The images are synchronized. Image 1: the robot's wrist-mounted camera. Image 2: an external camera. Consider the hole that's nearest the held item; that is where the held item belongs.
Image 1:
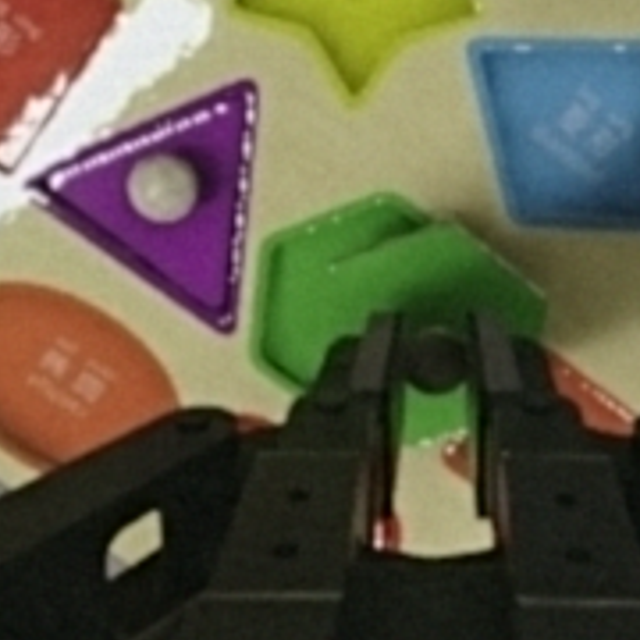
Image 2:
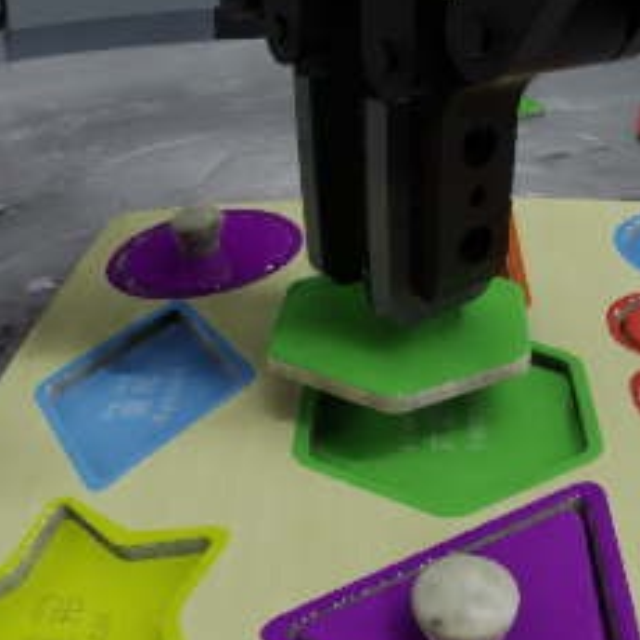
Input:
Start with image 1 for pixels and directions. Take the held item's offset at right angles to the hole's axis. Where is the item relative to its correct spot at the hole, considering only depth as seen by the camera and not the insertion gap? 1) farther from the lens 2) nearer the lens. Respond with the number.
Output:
2
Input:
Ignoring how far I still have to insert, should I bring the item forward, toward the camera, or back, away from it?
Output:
I should bring it back.
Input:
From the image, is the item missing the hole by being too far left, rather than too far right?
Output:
No
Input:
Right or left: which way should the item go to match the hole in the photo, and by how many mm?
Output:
Left, 12.3 mm
